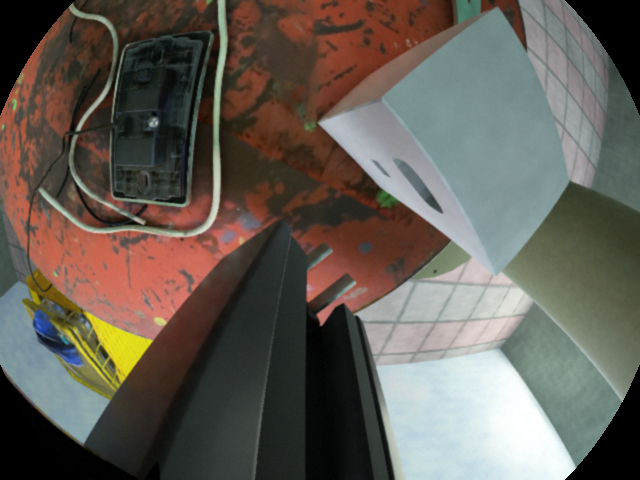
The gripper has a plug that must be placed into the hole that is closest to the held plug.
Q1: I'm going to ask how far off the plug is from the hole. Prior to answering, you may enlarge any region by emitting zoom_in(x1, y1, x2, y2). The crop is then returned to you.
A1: zoom_in(250, 110, 470, 330)
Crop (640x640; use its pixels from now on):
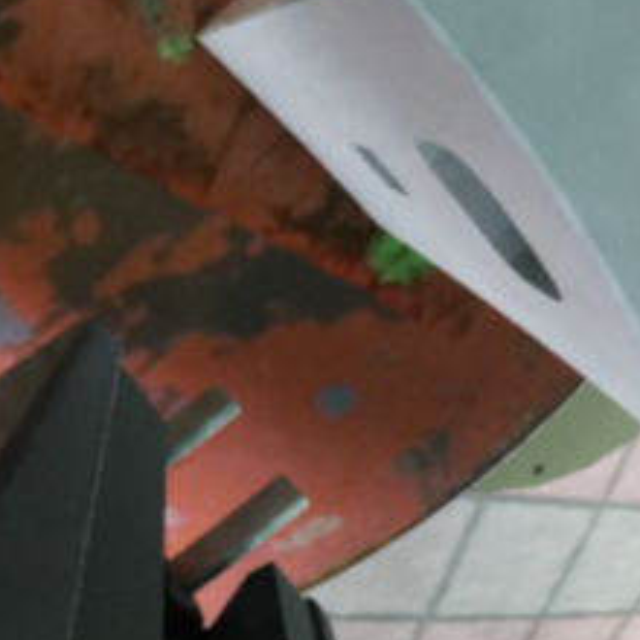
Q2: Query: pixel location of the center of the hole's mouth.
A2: (490, 220)
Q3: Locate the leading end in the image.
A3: (263, 443)
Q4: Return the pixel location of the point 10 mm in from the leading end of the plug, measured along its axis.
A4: (185, 504)
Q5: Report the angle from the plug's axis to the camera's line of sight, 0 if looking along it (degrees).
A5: 86°
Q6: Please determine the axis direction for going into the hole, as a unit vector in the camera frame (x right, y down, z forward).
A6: [0.69, -0.68, -0.24]
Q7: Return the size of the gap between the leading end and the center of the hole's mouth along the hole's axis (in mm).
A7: 32.9 mm
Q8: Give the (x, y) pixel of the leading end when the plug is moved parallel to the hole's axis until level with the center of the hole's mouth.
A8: (502, 215)
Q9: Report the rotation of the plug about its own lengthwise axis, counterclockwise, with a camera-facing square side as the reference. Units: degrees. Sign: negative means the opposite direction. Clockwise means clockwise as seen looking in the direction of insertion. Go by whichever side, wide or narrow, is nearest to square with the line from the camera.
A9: -30
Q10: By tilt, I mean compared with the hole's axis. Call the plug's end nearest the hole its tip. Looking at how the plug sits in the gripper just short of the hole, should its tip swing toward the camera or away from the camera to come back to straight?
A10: Its tip should swing 18° toward the camera.
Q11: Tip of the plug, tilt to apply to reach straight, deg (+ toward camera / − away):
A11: 18°
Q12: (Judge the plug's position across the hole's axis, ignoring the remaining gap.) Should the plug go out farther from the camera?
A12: Yes
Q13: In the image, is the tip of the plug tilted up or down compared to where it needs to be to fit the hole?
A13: down
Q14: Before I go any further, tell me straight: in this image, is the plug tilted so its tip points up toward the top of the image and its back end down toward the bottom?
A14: No
